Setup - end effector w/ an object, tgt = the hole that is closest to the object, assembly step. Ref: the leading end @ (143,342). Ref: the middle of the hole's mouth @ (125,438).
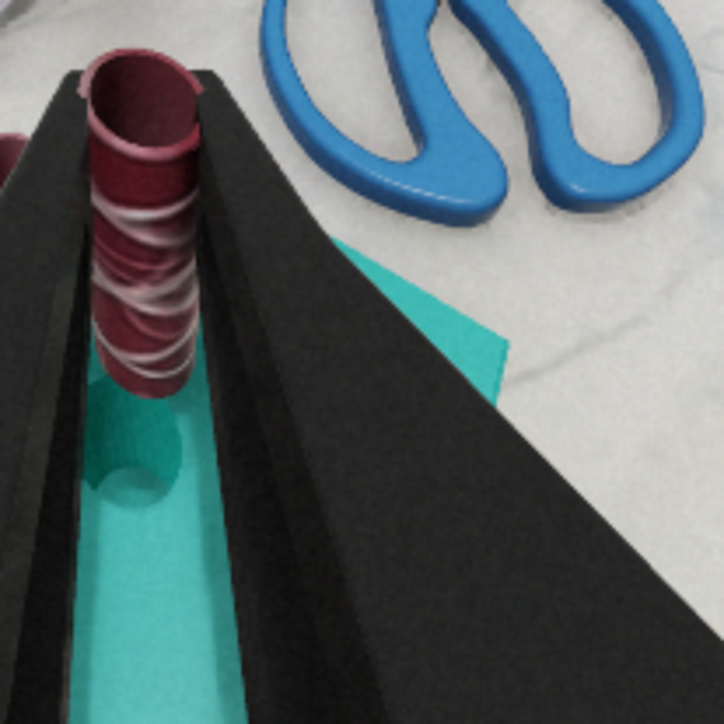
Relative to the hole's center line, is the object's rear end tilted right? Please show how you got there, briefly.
Leading end at (143,342)
50 mm back along its center line: (143,135)
If it were straight, that would be at (119,134)
The difference has a component of 23.4 px right
At about 8.43 px/mm, that's 23.4 / 8.43 = 2.8 mm
Its rear end leans asin(2.8 / 50) = 3° that way, so its leading end points left
Final answer: Yes

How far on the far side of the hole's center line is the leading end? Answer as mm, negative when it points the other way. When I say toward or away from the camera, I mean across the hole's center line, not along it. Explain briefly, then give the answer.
Leading end at (143,342), hole at (125,438)
Gap along the axis ≈ 10.9 mm
Pushed straight in, it lands at (147,376)
Its miss has a component of 56.0 px away from the camera
Scale that way ≈ 8.24 px/mm
Offset = 56.0 / 8.24 = 6.8 mm
Final answer: +6.8

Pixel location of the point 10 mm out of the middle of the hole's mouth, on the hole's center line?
(120,407)

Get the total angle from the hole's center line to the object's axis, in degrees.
3 deg

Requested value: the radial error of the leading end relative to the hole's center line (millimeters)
8.2 mm
